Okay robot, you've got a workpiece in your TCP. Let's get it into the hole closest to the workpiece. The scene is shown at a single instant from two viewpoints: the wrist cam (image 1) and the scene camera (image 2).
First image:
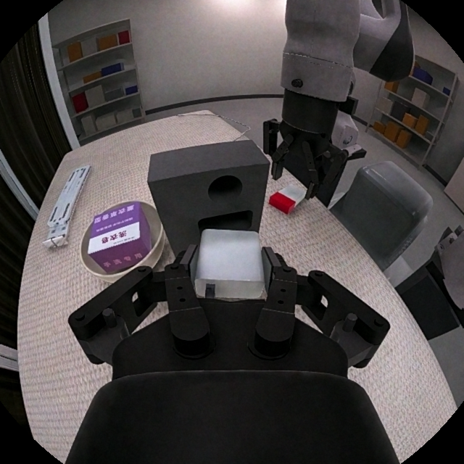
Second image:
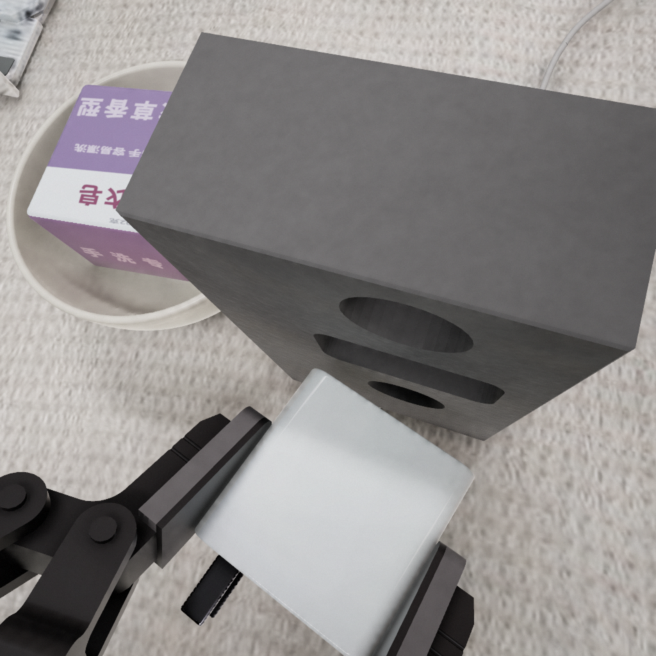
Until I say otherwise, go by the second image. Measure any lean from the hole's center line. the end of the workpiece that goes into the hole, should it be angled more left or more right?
left

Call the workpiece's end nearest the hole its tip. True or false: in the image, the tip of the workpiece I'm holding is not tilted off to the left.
True

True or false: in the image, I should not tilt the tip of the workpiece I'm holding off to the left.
False

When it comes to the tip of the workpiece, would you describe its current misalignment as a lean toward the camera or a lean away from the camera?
Away

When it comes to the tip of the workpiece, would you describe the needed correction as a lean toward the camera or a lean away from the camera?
Toward

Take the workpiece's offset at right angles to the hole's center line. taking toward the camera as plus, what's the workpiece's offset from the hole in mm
-5 mm
